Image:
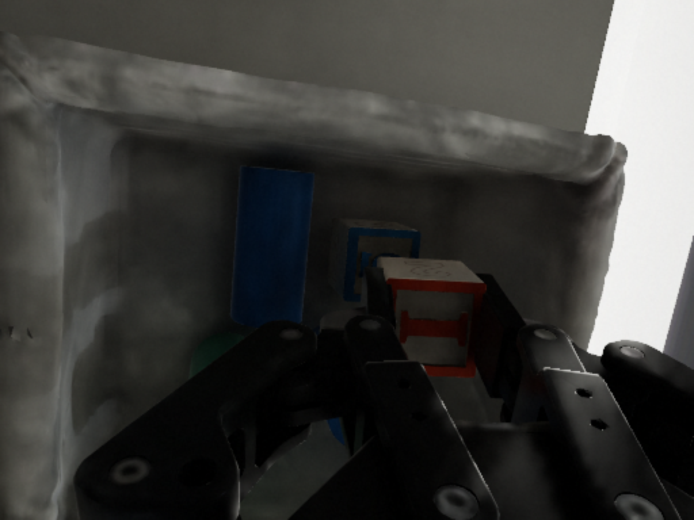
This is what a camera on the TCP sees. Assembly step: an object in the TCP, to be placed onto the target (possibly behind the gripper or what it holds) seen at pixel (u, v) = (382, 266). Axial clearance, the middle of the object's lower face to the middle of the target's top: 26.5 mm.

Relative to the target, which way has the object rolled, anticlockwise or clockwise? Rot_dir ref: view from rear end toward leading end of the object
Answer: anticlockwise

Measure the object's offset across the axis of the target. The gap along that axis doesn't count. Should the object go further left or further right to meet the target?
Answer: left

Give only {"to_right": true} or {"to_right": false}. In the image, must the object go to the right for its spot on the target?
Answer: {"to_right": false}

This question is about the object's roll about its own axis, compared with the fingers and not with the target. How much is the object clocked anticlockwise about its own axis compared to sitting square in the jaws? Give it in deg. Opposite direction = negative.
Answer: 0

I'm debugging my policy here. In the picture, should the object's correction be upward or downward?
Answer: Upward

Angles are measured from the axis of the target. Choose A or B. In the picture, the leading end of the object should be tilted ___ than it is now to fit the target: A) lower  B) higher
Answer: A

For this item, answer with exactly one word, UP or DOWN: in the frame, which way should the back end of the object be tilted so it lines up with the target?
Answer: UP

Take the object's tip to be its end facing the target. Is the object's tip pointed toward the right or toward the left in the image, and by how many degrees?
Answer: Toward the right, 12°

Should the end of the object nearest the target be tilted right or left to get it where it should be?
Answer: left
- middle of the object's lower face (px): [415, 300]
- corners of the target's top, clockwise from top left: [348, 226], [422, 230], [414, 303], [342, 301]
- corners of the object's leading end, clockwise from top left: [377, 256], [462, 260], [452, 342], [371, 338]
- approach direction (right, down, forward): [-0.24, -0.19, 0.95]
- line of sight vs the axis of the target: 21 degrees
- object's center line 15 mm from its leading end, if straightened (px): [432, 312]
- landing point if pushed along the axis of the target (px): [391, 282]
